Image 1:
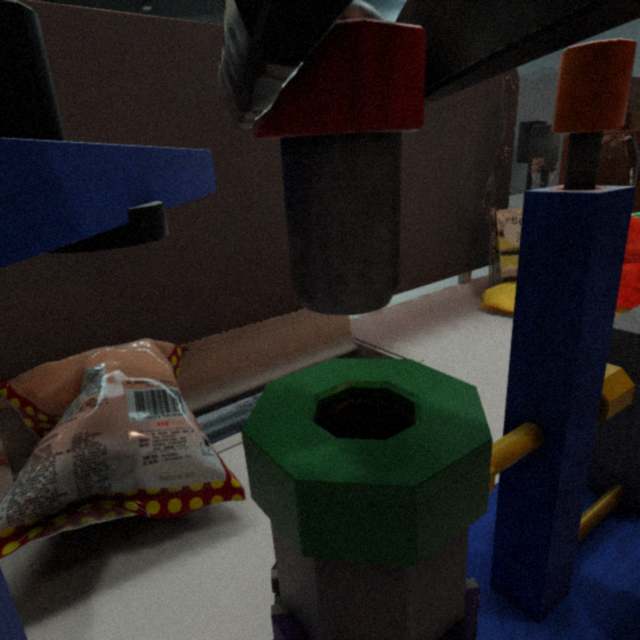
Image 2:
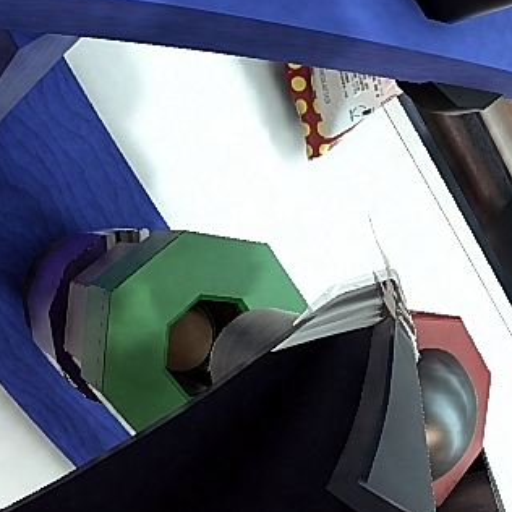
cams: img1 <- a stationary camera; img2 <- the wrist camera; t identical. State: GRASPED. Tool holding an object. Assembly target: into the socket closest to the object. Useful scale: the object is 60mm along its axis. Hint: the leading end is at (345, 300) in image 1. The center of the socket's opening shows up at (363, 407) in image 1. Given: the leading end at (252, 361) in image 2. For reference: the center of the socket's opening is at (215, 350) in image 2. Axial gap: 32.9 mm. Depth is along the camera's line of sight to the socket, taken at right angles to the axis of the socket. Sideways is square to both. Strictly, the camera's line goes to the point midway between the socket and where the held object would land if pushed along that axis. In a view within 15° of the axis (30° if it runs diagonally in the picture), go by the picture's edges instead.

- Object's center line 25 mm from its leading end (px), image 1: (342, 190)
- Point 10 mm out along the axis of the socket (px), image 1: (362, 374)
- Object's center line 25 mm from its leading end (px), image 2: (318, 384)
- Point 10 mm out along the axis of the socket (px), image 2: (232, 356)
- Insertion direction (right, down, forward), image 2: [-0.67, 0.07, 0.74]
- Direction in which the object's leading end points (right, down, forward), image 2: [-0.66, 0.06, 0.75]
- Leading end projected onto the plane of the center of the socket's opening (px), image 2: (189, 338)
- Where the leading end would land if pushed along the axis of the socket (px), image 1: (350, 423)
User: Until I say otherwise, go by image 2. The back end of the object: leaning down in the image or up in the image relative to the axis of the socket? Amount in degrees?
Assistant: 0.7 deg down
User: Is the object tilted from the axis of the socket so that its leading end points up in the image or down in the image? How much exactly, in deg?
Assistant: 0.7 deg up
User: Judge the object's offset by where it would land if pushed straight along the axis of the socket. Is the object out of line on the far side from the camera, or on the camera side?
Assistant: On the camera side, 8.3 mm.
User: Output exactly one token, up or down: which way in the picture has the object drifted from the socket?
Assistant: up
